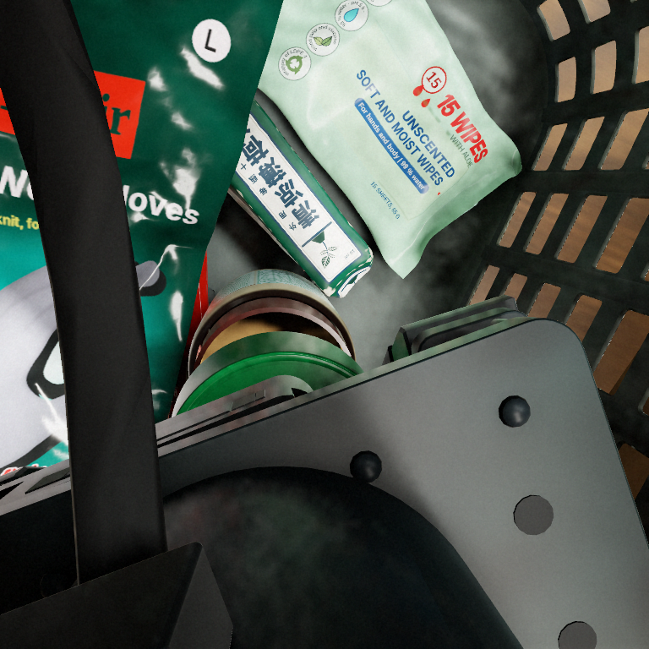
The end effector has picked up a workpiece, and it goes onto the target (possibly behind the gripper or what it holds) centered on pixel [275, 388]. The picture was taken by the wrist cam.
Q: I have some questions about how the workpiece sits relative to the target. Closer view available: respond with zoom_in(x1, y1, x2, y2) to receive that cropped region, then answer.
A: zoom_in(100, 220, 440, 560)
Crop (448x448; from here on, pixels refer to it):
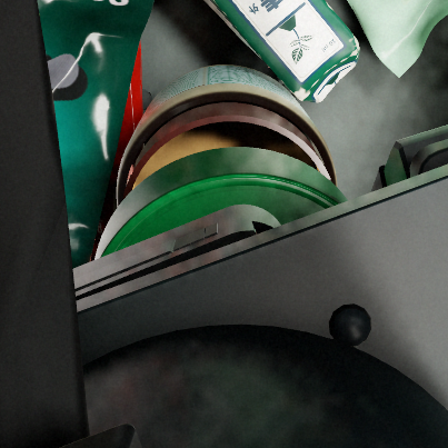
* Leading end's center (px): (235, 280)
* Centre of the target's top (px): (231, 221)
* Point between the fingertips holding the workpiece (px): (241, 306)
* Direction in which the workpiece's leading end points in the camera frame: [-0.15, -0.24, 0.96]
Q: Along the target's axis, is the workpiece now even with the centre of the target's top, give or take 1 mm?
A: No
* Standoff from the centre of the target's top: 23.1 mm
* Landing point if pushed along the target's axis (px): (232, 244)
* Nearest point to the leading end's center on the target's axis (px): (233, 254)
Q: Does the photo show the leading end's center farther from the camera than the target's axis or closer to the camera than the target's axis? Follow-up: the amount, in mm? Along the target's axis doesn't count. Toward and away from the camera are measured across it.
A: Farther, 6.8 mm
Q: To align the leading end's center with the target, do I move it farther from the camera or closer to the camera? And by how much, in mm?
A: Closer, 6.8 mm
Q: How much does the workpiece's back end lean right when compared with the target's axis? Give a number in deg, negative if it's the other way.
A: 2
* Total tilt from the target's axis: 2°
